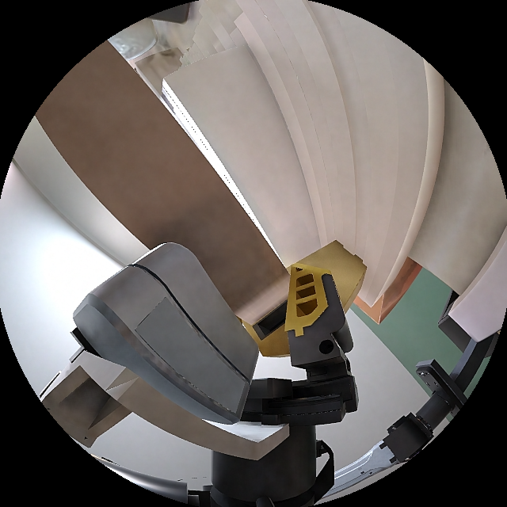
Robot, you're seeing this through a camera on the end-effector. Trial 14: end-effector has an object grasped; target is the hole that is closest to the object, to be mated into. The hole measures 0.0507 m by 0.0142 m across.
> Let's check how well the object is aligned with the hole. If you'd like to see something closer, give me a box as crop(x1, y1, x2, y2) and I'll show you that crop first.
crop(20, 140, 310, 430)
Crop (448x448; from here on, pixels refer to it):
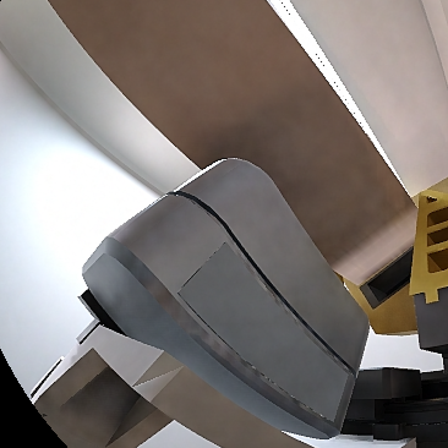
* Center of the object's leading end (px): x=389, y=250
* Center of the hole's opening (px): x=406, y=267
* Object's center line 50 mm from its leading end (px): x=336, y=198
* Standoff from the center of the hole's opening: 0.018 m
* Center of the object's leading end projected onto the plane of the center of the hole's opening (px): x=399, y=260
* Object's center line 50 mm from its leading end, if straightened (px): x=347, y=211
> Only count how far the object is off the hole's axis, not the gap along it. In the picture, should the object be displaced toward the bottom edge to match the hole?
Yes
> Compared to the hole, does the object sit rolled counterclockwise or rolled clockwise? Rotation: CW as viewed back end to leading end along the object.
Clockwise
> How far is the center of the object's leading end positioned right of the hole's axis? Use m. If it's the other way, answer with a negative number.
-0.004
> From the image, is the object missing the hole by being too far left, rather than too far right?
Yes
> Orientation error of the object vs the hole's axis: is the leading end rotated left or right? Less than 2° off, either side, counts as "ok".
Right
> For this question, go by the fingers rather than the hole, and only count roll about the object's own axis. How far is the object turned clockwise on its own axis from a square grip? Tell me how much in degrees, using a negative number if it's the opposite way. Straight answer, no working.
-25.6
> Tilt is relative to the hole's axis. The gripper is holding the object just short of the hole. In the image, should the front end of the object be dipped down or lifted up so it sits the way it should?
up
